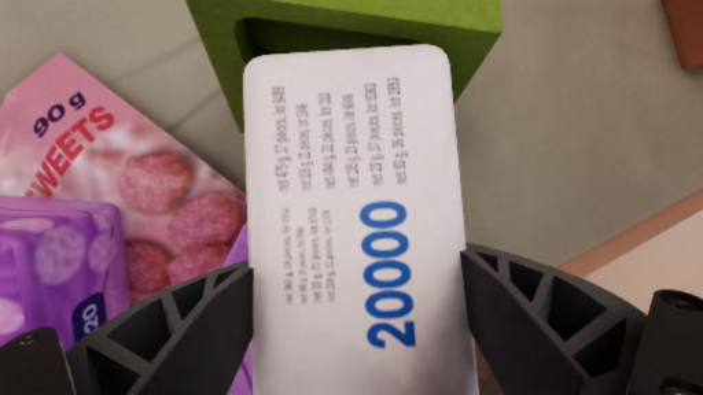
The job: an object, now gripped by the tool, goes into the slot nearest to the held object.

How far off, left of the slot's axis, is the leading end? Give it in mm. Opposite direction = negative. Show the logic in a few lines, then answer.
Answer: Leading end at (345, 60), slot at (331, 57)
Gap along the axis ≈ 8.4 mm
Pushed straight in, it lands at (347, 40)
Its miss has a component of 13.6 px right
Scale that way ≈ 2.74 px/mm
Offset = 13.6 / 2.74 = 5.0 mm
=> -5.0
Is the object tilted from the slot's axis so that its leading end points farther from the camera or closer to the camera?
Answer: Closer
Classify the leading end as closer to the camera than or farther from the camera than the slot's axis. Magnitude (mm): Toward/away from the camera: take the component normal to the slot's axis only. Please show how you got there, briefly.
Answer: Leading end at (345, 60), slot at (331, 57)
Gap along the axis ≈ 8.4 mm
Pushed straight in, it lands at (347, 40)
Its miss has a component of 18.9 px closer to the camera
Scale that way ≈ 1.92 px/mm
Offset = 18.9 / 1.92 = 9.8 mm
=> Closer, 9.8 mm
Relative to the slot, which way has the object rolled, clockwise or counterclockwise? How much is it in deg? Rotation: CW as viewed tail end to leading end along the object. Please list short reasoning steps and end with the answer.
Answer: Across its leading end, its midline runs from (258, 66) to (433, 54)
Matched to the slot, that would run from (255, 61) to (430, 59)
So it's rolled about 7° counterclockwise
=> Counterclockwise, 7°
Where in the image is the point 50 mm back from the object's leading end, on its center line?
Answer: (354, 203)
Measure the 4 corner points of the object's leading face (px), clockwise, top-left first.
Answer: (249, 52), (439, 39), (427, 67), (265, 78)
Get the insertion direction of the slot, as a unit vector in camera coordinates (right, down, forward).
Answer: [0.08, -0.94, 0.32]
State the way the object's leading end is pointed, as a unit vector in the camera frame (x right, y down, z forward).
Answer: [-0.06, -0.99, 0.09]
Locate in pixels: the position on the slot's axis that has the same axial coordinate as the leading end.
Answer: (329, 76)
